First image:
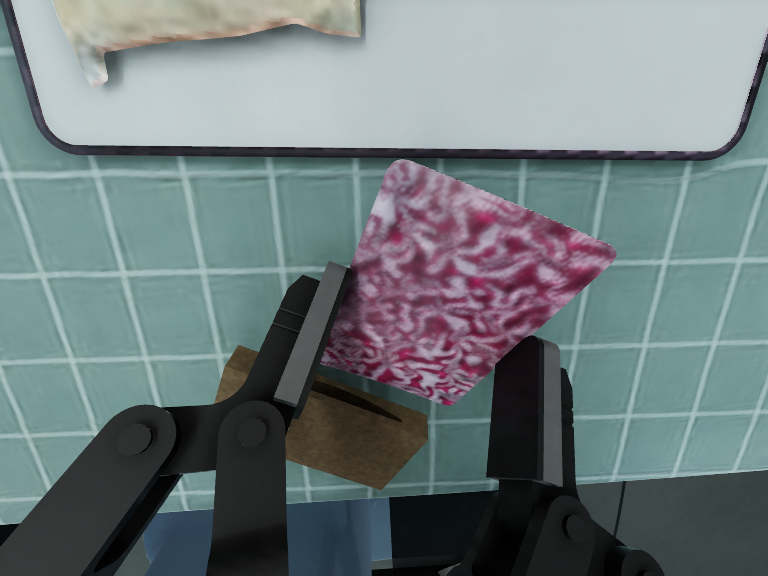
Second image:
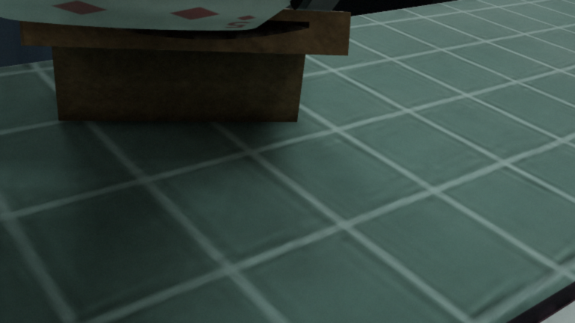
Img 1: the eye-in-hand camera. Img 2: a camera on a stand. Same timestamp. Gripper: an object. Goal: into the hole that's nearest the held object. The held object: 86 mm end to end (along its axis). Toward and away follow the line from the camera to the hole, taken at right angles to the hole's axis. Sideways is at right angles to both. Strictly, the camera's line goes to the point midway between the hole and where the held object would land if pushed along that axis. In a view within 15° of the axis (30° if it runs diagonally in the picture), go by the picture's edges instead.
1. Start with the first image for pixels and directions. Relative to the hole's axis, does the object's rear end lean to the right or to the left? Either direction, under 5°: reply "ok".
ok
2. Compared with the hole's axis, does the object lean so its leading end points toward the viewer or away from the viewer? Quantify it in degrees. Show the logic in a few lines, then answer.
Leading end at (383, 384)
50 mm back along its center line: (440, 304)
If it were straight, that would be at (450, 287)
The difference has a component of 16.4 px toward the viewer
At about 1.56 px/mm, that's 16.4 / 1.56 = 10.5 mm
Its rear end leans asin(10.5 / 50) = 12° that way, so its leading end points away from the viewer
Answer: Away, 12°
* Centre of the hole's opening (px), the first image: (334, 392)
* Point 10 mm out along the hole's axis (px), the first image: (342, 377)
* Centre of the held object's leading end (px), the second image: (134, 26)
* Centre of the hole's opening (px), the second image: (195, 28)
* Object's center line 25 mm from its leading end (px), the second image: (139, 5)
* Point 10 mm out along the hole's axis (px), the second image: (198, 30)
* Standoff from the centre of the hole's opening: 14.9 mm
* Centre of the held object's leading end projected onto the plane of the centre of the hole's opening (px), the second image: (135, 23)
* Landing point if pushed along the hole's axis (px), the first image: (368, 406)
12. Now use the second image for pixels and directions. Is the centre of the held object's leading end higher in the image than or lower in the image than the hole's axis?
Higher
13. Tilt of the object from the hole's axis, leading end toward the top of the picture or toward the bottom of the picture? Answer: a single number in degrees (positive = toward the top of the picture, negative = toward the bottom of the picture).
-11
